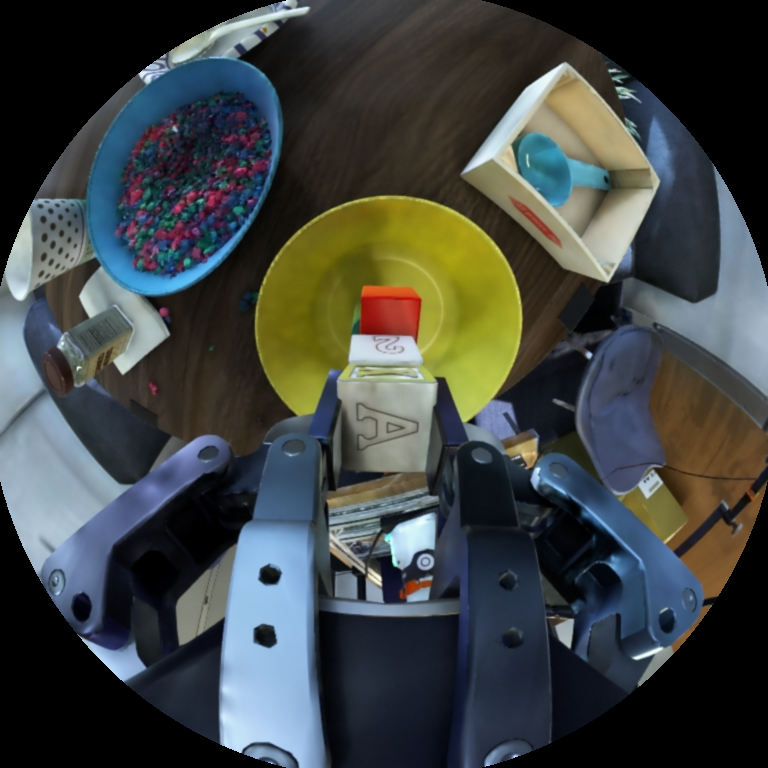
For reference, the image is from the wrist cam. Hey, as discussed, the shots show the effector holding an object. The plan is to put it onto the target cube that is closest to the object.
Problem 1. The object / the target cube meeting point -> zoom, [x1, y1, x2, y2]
[320, 330, 480, 490]
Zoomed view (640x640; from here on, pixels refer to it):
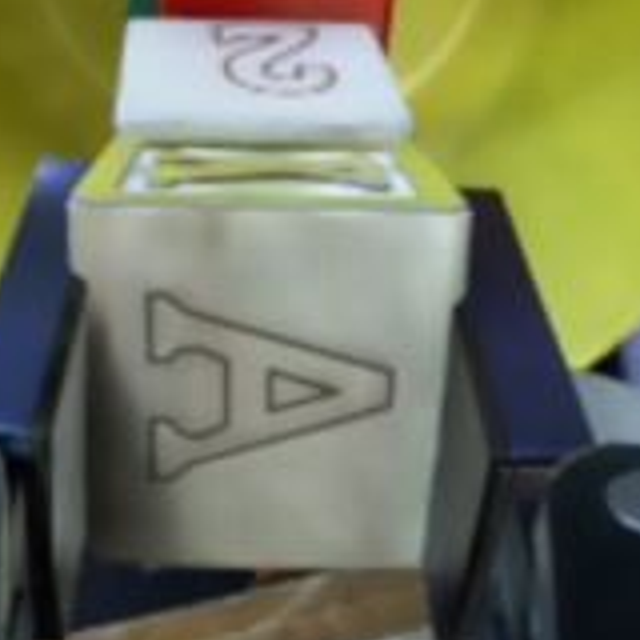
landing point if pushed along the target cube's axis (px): (258, 252)
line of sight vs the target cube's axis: 33°
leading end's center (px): (261, 286)
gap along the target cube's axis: 6.2 mm
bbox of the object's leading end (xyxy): [114, 135, 413, 423]
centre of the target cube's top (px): (258, 249)
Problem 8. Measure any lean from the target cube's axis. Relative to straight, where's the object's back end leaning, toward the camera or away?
It's leaning toward the camera.
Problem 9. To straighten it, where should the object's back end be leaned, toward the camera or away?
It should be leaned away from the camera.
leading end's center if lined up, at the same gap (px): (262, 282)
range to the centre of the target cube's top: 11.5 cm
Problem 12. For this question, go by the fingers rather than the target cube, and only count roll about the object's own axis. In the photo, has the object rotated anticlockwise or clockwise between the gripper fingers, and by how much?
It has rotated 3° anticlockwise between the fingers.
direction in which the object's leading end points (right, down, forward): [-0.01, -0.24, 0.97]
